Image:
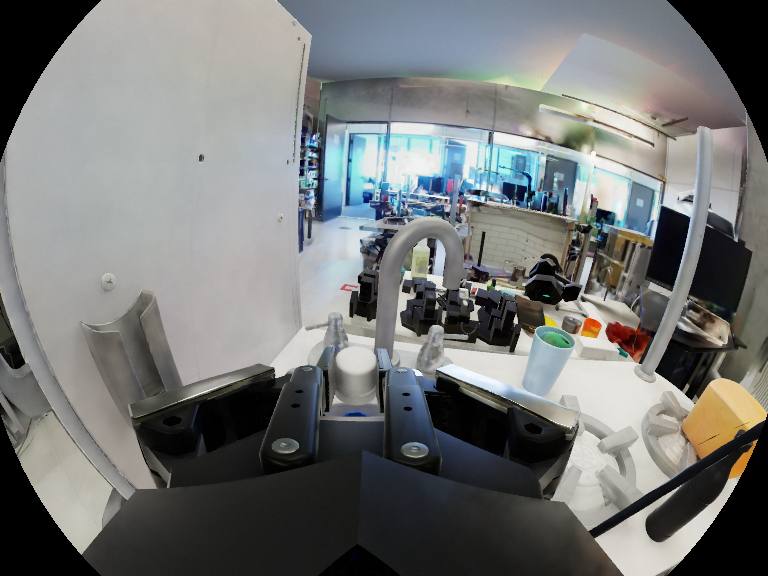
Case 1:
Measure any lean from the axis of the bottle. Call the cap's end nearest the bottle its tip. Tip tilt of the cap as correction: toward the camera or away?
As correction, the tip should be tilted 6° toward the camera.
